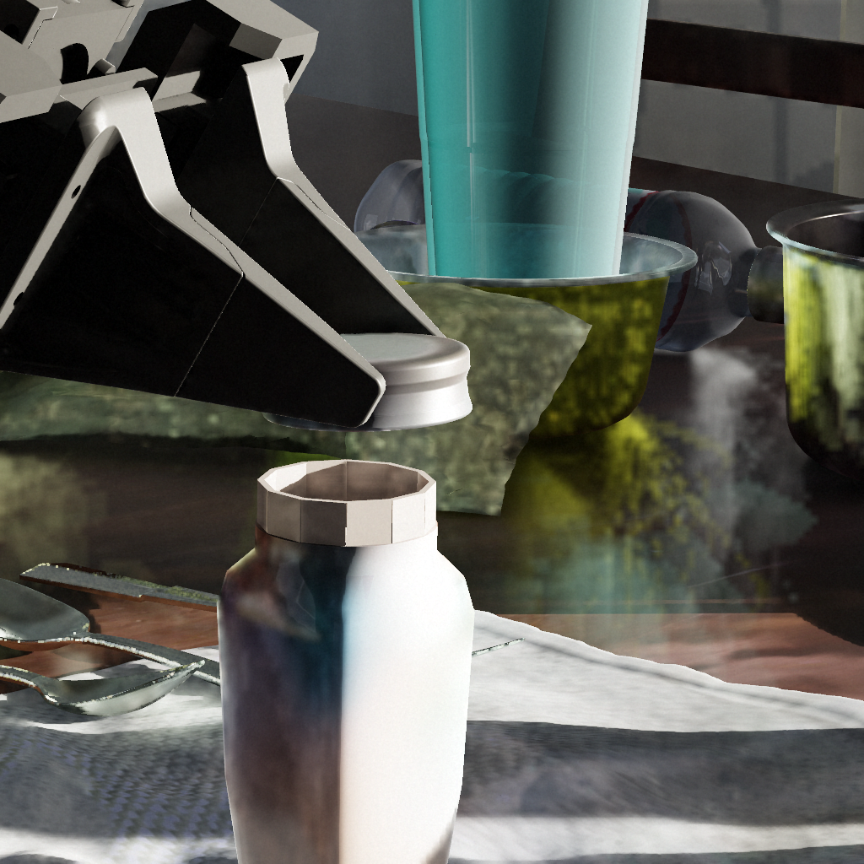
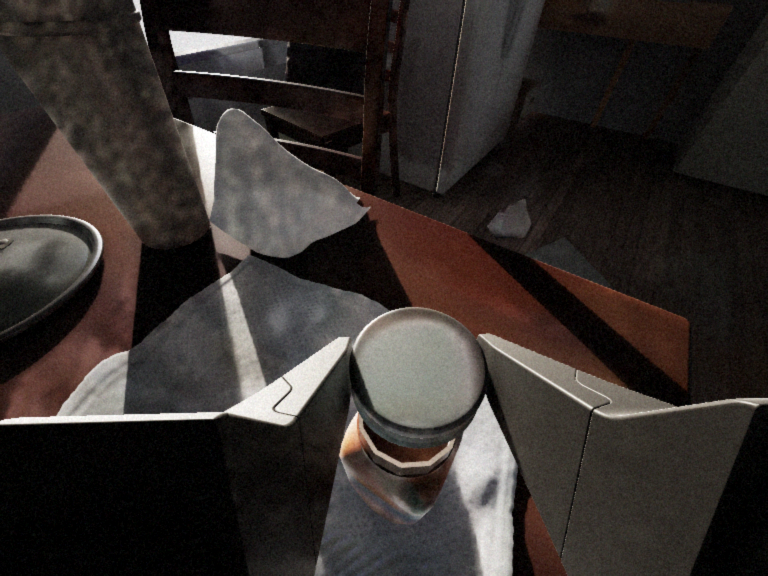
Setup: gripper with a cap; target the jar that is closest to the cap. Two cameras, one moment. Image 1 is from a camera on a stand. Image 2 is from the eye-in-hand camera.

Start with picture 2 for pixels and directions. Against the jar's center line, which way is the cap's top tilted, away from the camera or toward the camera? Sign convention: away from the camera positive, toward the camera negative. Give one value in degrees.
-3
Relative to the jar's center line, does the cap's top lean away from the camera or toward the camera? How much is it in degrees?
toward, 3 deg
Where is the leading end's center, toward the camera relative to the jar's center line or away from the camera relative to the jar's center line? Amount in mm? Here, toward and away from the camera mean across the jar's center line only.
away, 4.6 mm
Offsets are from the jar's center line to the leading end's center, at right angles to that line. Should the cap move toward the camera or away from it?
toward
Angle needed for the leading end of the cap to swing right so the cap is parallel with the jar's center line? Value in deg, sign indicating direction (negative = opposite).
-1
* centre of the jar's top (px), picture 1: (346, 480)
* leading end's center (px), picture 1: (367, 412)
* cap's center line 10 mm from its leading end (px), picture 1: (366, 363)
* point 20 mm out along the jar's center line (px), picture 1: (348, 384)
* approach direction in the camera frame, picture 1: [-0.02, 0.97, 0.23]
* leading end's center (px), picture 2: (415, 379)
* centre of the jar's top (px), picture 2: (408, 411)
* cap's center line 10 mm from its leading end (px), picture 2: (417, 365)
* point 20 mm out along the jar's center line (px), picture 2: (414, 385)
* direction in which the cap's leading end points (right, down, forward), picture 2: [-0.01, 0.65, 0.76]
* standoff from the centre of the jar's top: 14.8 mm
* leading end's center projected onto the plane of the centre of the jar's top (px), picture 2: (411, 399)
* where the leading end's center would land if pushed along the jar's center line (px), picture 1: (366, 483)
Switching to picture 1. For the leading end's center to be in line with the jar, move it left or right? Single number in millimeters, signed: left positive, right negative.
3.9
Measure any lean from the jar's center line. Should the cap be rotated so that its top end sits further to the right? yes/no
yes
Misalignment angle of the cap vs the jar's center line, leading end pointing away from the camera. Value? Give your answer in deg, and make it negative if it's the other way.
-2
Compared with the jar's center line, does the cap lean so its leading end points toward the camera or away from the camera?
toward
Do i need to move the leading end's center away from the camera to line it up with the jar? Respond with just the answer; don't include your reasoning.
yes
